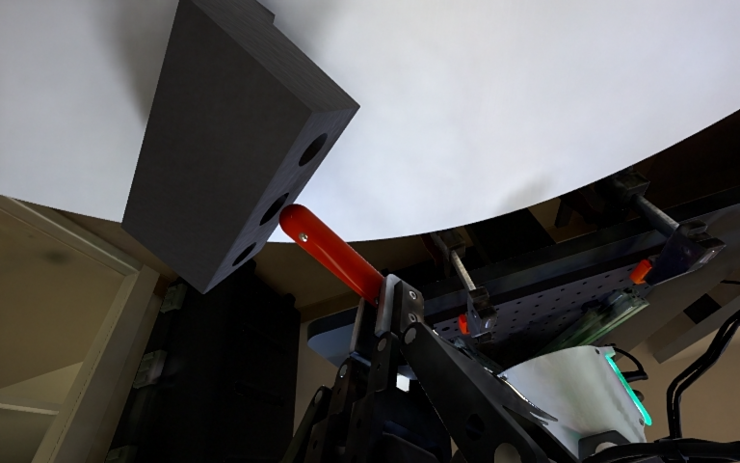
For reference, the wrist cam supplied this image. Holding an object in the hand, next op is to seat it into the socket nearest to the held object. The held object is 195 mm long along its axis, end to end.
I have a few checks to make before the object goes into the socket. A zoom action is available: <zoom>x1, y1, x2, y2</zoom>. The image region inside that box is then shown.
<zoom>220, 130, 370, 280</zoom>
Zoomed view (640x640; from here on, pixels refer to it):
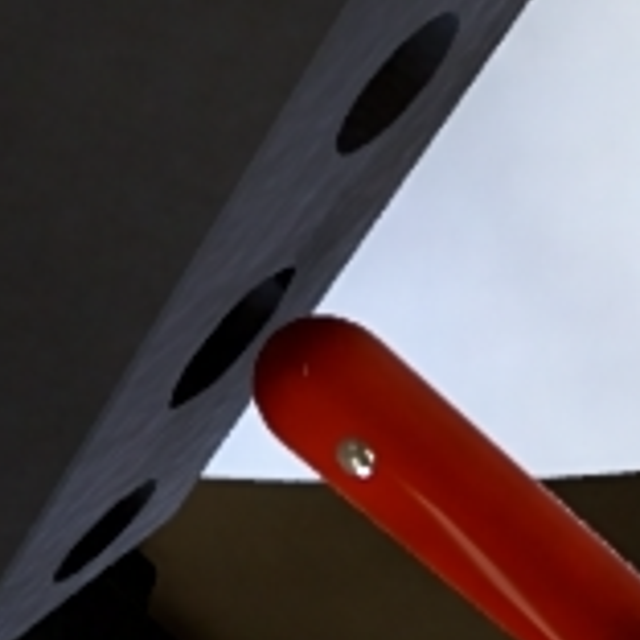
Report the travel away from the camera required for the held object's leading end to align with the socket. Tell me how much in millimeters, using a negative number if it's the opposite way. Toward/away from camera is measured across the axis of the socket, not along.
-1.7
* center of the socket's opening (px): [232, 338]
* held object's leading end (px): [269, 338]
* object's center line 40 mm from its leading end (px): [519, 555]
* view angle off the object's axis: 79°
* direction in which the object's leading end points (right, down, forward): [-0.75, -0.66, -0.09]
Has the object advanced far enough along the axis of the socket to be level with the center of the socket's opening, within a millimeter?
no
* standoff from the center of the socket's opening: 2.8 mm
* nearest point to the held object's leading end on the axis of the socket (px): [250, 353]
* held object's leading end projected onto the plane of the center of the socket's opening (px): [251, 322]
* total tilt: 0°
